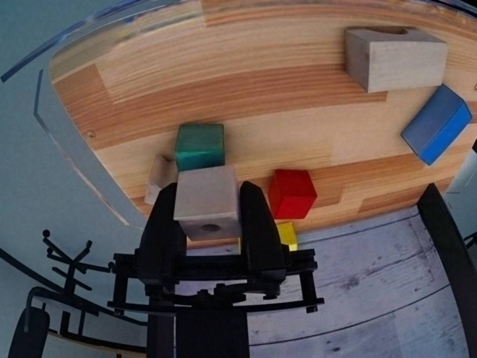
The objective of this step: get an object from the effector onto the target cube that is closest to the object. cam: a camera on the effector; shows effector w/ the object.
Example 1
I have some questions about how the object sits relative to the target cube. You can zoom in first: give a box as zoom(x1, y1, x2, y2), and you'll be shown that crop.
zoom(140, 130, 270, 260)
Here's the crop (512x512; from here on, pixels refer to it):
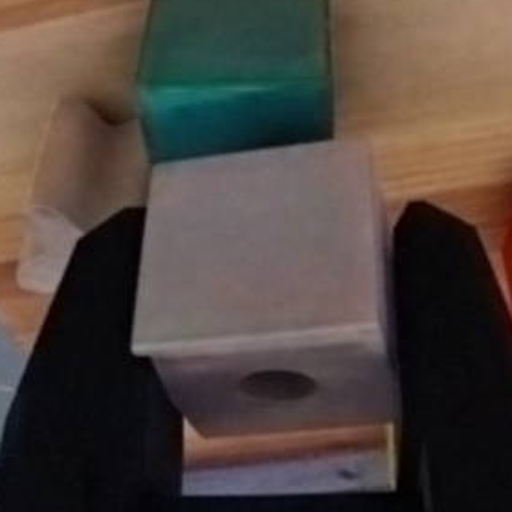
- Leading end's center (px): (281, 209)
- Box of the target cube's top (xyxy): [130, 81, 333, 224]
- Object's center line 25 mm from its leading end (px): (279, 364)
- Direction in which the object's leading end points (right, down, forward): [-0.05, -0.80, 0.60]
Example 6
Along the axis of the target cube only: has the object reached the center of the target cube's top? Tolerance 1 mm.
No
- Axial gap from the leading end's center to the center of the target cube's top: 10 mm
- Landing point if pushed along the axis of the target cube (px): (281, 162)
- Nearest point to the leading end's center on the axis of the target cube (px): (235, 205)
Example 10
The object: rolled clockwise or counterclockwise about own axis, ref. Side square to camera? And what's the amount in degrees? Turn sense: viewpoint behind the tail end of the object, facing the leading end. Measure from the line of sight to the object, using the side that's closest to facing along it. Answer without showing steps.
Counterclockwise, 13 degrees
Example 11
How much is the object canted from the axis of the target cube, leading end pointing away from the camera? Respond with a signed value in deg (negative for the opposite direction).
-6
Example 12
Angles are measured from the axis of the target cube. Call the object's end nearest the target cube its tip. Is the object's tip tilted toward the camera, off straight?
Yes.
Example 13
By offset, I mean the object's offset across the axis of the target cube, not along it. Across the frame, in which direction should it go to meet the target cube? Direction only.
left
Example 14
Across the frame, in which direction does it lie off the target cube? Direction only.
right
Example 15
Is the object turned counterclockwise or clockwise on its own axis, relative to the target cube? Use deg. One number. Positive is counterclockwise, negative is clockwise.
+10
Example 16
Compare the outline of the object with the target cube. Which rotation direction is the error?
Counterclockwise
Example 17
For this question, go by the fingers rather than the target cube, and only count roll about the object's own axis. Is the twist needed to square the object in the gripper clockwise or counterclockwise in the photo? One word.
clockwise
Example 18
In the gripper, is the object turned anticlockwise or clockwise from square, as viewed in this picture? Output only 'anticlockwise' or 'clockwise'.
anticlockwise
